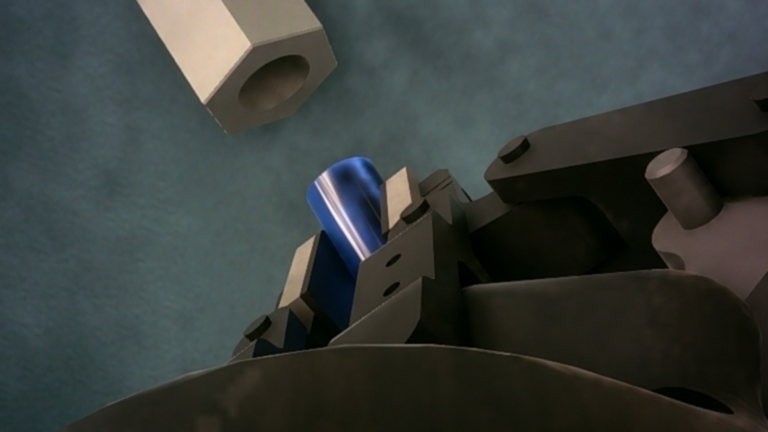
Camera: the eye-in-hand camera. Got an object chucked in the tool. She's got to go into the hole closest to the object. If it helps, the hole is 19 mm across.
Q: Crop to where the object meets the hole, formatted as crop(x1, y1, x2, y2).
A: crop(100, 0, 430, 330)
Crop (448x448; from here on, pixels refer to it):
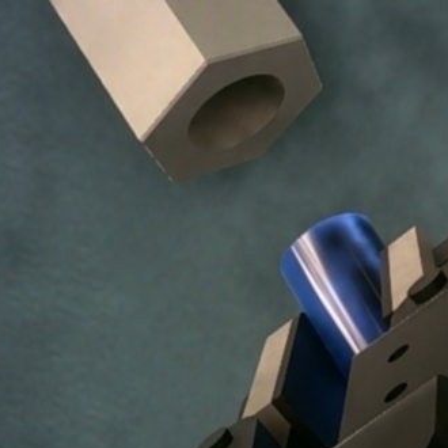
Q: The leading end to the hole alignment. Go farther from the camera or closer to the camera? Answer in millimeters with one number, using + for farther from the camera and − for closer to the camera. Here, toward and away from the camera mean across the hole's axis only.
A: +5.0
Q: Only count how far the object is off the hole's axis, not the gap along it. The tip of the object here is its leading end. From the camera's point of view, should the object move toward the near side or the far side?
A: Toward the far side.
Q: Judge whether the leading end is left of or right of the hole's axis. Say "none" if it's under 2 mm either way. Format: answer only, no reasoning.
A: none
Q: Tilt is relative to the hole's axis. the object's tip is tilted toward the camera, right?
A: no
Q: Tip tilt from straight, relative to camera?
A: 6.6° away from the camera.
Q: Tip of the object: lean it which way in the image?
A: Left
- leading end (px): [326, 247]
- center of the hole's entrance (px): [236, 114]
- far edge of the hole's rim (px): [251, 136]
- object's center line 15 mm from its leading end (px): [371, 321]
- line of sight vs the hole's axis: 60.5°
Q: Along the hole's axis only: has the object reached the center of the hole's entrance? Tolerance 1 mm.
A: no
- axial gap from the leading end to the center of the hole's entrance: 31.4 mm
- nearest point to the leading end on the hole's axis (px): [333, 256]
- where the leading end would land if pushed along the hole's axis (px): [227, 102]
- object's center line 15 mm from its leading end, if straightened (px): [377, 322]
